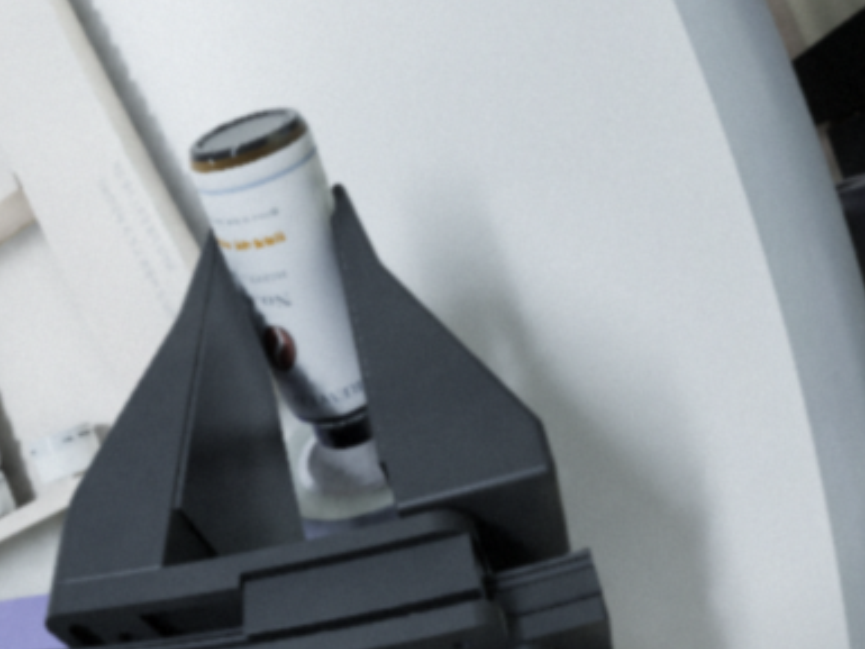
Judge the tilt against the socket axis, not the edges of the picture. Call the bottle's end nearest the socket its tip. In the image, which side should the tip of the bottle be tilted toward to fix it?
Right
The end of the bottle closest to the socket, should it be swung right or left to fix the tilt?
It should be swung right.
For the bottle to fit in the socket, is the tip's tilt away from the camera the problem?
Yes
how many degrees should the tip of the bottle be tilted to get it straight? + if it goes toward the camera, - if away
+3°
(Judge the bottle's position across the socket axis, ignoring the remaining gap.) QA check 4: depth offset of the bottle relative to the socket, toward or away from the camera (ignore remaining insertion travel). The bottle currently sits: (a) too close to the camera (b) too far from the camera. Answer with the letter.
a
